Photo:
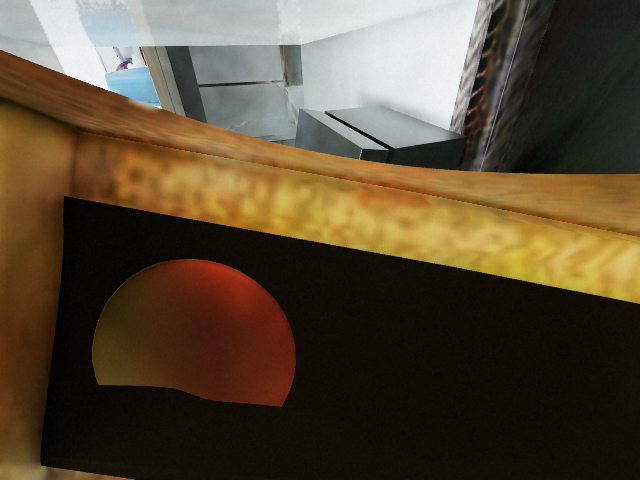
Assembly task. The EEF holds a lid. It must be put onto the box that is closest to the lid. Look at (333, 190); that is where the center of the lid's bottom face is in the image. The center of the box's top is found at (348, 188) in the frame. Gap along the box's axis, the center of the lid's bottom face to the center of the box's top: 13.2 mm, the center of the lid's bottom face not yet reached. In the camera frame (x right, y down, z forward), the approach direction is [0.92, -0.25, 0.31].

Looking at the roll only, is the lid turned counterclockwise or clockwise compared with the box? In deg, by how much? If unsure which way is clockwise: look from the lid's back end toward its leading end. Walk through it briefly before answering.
Across its leading end, its midline runs from (321, 239) to (347, 126)
Matched to the box, that would run from (322, 239) to (347, 126)
So it's rolled about 0°
Answer: 0°

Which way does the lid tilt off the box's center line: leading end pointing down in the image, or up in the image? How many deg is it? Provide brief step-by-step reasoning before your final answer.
Leading end at (333, 190)
10 mm back along its center line: (322, 190)
If it were straight, that would be at (322, 192)
The difference has a component of 1.9 px up in the image
At about 1.26 px/mm, that's 1.9 / 1.26 = 1.5 mm
Its back end leans asin(1.5 / 10) = 9° that way, so its leading end points down in the image
Answer: 9° down

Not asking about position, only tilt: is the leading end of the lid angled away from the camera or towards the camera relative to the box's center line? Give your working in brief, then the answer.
If it were straight, the lid would be seen about 66° from end-on
It's seen about 60° from end-on
Its back end leans 66 - 60 = 6° towards the camera, so its leading end points away from the camera
Answer: away

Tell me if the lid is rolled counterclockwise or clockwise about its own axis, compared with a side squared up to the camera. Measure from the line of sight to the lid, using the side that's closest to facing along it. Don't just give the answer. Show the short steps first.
Across its leading end, its midline runs from (321, 239) to (347, 126)
Square to the camera, that would run from (334, 249) to (332, 126)
So it's rolled about 27° clockwise
Answer: clockwise
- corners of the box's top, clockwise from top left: (324, 110), (395, 148), (372, 270), (323, 210)
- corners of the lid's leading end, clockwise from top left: (319, 110), (389, 150), (348, 275), (302, 212)
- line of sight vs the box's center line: 63°
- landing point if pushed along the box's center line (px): (347, 187)
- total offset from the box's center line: 1.5 mm
